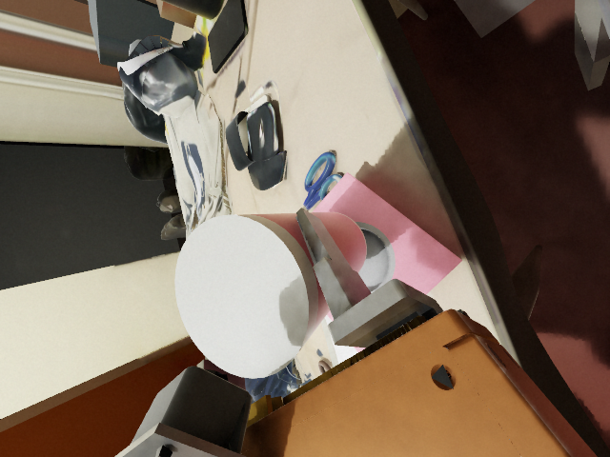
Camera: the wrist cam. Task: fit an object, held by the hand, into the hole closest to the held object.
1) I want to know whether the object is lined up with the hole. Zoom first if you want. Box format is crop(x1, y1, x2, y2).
crop(180, 110, 440, 370)
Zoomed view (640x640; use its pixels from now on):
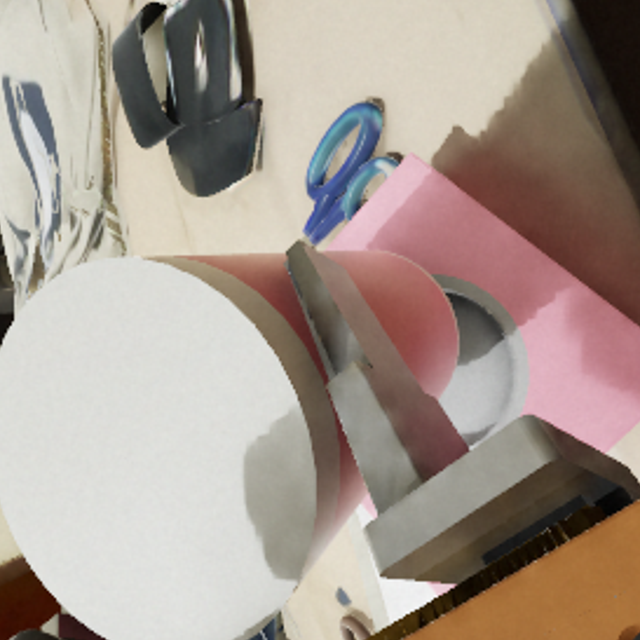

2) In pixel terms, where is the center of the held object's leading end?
(368, 338)

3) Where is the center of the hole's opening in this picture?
(425, 368)

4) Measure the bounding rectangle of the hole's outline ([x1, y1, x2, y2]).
[347, 286, 513, 455]

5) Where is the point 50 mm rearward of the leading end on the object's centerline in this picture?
(329, 358)

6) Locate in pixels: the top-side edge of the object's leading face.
(386, 251)

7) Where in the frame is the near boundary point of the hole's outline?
(511, 393)

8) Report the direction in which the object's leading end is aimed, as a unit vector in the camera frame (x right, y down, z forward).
[0.39, -0.07, 0.92]

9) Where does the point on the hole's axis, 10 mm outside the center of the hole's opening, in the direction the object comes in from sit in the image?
(420, 367)

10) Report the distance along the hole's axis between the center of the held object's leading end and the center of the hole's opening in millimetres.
Hard to tell when looking along the axis: roughly 24 to 54 mm. A side view would help.

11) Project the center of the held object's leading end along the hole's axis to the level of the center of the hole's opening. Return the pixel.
(389, 344)

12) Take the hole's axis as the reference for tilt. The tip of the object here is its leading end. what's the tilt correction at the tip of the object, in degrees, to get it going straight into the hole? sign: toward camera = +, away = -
+5.3°

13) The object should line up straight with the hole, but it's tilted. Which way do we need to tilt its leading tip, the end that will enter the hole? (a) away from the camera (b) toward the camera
b

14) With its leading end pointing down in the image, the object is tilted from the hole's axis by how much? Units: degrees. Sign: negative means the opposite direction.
-13.6

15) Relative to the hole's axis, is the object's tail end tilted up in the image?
no

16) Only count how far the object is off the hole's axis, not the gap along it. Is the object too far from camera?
Yes

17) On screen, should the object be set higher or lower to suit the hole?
lower

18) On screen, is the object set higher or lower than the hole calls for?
higher
